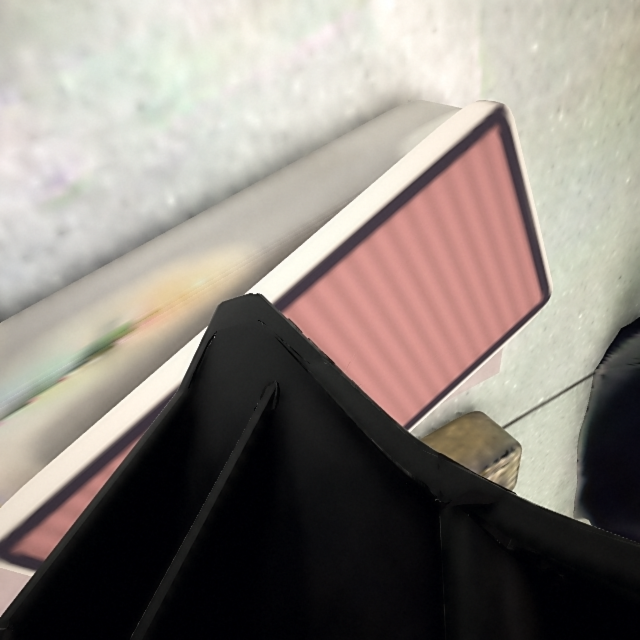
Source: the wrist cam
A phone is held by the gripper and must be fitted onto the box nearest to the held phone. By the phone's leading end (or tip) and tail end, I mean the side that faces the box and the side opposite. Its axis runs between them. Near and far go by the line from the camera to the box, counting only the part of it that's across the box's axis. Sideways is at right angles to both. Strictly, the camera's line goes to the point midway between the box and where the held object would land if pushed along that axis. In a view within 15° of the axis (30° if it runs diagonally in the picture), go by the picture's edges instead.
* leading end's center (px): [316, 384]
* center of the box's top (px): [301, 362]
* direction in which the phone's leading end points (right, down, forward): [-0.47, -0.47, 0.75]
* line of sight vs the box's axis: 45°
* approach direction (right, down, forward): [-0.48, -0.48, 0.73]
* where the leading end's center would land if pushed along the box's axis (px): [294, 357]
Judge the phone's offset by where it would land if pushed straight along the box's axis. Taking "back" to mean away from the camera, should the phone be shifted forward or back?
back
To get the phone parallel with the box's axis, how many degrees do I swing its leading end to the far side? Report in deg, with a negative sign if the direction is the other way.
-1
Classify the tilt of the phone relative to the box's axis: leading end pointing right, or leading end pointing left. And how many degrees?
0°
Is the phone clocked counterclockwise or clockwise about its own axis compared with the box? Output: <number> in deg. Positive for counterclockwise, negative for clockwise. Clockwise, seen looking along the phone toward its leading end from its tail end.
12
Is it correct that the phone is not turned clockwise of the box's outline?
Yes
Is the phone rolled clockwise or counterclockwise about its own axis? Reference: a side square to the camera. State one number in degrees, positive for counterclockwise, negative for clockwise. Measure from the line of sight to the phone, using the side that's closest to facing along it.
3
